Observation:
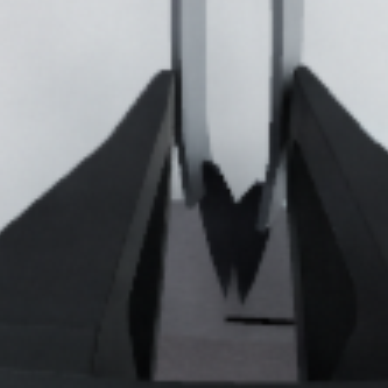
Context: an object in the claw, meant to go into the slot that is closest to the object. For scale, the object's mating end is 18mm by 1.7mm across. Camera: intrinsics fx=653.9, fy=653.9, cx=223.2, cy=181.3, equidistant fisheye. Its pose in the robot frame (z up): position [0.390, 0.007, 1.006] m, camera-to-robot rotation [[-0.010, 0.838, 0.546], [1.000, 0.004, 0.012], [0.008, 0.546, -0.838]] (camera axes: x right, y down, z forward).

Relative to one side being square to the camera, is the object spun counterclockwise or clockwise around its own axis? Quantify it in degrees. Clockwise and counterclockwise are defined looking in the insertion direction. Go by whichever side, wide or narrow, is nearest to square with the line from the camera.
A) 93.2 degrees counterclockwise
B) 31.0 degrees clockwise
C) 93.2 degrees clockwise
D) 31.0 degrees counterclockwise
B

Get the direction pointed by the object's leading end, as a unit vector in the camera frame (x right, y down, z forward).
[0.00, 0.80, 0.59]

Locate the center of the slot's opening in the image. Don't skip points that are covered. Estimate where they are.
(261, 321)

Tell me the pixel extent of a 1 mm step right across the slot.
3.9

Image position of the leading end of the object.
(233, 304)

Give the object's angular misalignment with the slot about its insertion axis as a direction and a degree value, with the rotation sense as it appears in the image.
clockwise 27.0 deg

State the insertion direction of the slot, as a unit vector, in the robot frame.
[1.00, 0.00, 0.00]

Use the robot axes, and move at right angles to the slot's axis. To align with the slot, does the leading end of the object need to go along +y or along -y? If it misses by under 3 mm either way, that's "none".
+y

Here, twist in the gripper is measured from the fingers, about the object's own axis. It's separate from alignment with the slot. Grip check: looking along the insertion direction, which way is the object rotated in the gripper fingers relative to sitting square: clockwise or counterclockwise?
Clockwise

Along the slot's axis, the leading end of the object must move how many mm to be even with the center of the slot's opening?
6.0 mm

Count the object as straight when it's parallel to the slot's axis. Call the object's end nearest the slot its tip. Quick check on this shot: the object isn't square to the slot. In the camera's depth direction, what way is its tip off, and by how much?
Away from the camera, 3.3°

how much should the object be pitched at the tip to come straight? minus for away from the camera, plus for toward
+3.3°

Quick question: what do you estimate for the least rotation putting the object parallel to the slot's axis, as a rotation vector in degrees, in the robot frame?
[0, -3, 0]

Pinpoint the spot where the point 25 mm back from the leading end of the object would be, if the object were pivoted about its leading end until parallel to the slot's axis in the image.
(235, 224)

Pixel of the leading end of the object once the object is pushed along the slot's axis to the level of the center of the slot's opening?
(233, 321)

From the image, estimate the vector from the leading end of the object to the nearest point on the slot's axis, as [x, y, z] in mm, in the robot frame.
[0.0, 7.3, 0.1]
